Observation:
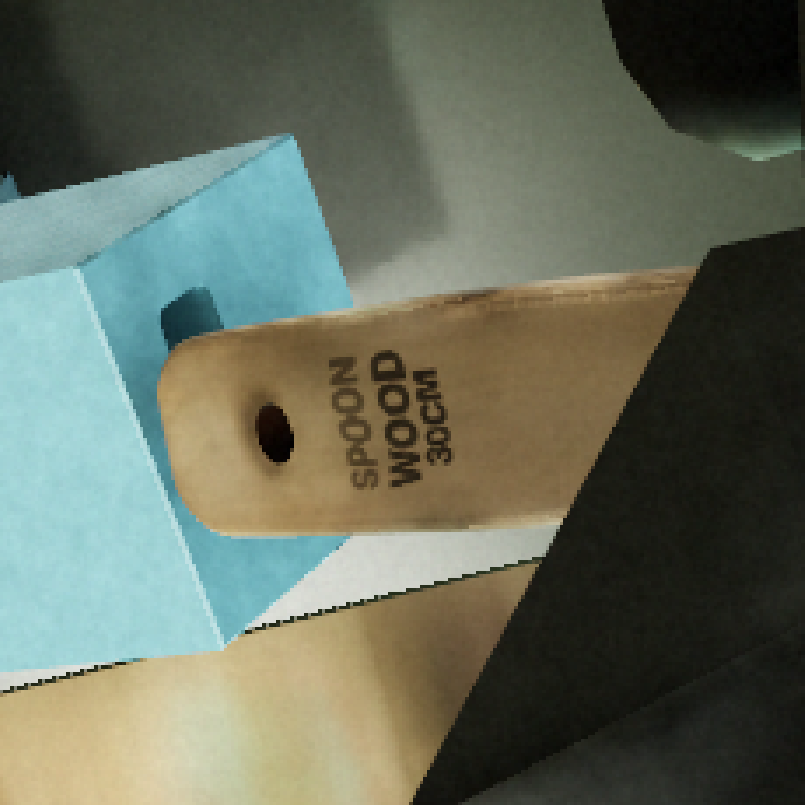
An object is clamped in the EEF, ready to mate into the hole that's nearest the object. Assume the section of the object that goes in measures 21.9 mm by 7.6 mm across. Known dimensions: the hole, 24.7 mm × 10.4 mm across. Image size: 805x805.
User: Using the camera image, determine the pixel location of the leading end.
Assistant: [187, 436]

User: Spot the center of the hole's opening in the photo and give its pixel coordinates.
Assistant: [219, 398]

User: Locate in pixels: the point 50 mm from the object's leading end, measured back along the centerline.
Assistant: [484, 406]

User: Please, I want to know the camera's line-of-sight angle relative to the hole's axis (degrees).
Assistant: 52°

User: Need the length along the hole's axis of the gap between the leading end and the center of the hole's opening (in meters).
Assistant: 0.0021 m

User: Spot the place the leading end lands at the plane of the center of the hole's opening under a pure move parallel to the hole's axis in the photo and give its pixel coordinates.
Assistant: [172, 439]

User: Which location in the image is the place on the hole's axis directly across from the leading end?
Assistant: [234, 396]

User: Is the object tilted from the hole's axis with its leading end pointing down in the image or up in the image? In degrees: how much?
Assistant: Up, 2°

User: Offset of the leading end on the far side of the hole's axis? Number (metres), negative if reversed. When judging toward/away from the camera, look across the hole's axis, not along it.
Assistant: -0.0093

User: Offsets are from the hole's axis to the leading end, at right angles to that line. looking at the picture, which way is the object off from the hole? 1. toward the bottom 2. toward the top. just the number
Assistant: 1

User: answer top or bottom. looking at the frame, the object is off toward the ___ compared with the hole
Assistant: bottom

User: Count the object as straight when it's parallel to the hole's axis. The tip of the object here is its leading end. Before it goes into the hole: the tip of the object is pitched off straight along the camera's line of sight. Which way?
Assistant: Away from the lens

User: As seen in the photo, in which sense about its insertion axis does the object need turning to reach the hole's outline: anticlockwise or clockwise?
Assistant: anticlockwise
